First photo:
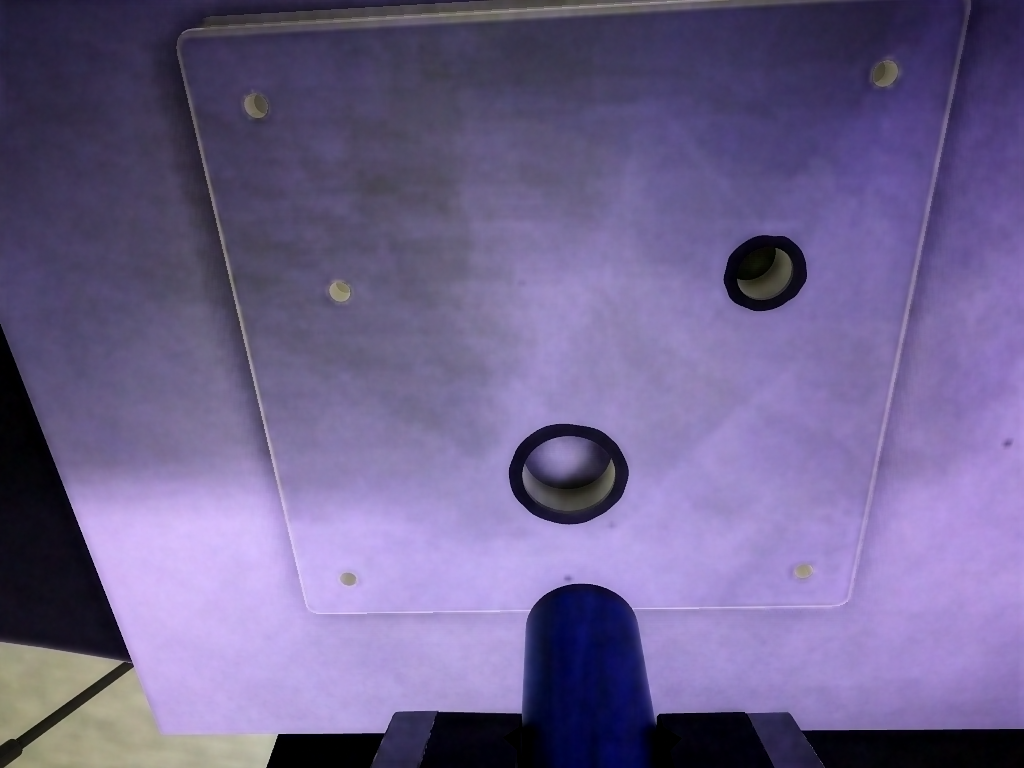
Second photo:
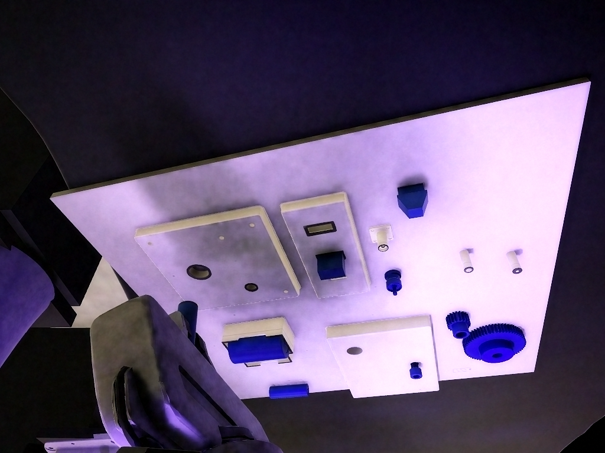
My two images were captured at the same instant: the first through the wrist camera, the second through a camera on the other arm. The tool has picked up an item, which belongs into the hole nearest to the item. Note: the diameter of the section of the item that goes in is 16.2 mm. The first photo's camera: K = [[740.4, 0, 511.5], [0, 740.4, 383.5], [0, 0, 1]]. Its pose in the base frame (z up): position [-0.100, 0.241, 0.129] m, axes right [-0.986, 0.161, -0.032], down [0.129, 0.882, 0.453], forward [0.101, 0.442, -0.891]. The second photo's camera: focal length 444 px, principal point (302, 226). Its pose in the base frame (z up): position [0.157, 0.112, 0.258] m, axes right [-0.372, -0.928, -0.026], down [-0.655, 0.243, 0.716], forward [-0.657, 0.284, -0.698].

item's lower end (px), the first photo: (581, 629)
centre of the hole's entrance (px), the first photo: (568, 476)
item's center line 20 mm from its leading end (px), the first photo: (587, 738)
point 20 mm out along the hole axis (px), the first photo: (573, 546)
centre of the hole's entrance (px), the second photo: (199, 272)
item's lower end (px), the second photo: (188, 306)
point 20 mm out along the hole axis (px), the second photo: (194, 290)
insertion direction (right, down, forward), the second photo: [0.03, -0.72, 0.70]
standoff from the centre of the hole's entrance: 34.9 mm
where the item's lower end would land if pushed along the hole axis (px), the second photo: (196, 273)
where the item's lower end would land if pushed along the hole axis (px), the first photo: (572, 489)

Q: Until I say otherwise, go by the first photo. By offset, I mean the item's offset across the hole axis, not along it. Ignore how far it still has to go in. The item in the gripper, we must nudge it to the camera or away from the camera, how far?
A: To the camera, 3.0 mm.

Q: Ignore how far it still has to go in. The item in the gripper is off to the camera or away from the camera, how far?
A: Away from the camera, 3.0 mm.

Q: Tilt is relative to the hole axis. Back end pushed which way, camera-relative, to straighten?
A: Away from the camera.

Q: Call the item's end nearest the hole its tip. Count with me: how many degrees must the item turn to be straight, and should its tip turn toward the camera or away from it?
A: 7 degrees, toward the camera.
